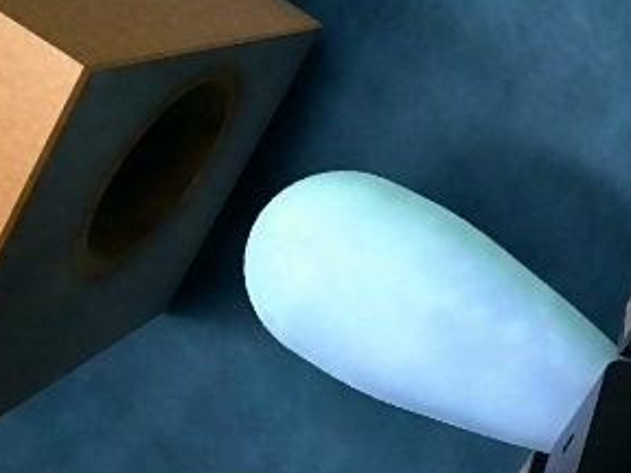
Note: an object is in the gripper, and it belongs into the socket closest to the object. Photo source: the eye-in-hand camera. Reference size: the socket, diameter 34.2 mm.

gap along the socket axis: 0.0182 m
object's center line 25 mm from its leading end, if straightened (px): [392, 305]
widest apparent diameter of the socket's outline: 217 px
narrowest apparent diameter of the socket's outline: 67 px
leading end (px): [258, 219]
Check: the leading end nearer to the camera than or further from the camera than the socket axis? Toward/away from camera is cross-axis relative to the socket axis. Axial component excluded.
nearer
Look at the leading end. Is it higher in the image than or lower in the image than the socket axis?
higher
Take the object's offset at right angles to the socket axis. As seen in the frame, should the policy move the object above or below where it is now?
Below
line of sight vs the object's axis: 84.1°
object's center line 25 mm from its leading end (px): [398, 296]
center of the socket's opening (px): [161, 170]
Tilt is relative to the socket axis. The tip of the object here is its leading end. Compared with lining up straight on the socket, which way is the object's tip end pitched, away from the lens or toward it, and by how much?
Toward the lens, 6.4°
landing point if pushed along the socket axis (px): [161, 156]
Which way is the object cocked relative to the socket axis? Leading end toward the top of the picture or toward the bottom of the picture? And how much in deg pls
4.1° down
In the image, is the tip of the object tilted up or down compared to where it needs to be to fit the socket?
down
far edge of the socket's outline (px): [187, 186]
